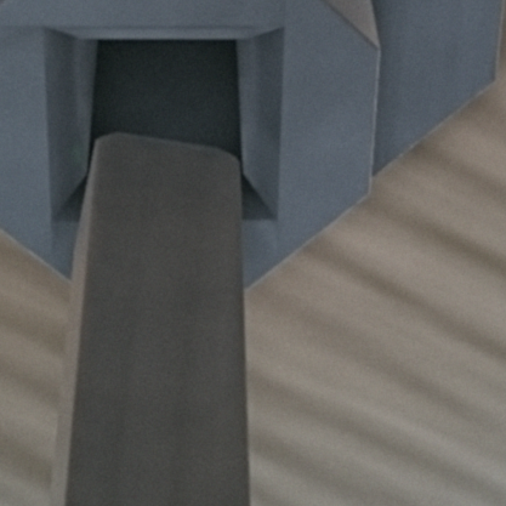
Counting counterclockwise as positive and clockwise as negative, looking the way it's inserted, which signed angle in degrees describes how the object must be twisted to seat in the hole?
11°
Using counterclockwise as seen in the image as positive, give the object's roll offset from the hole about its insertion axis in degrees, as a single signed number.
-11
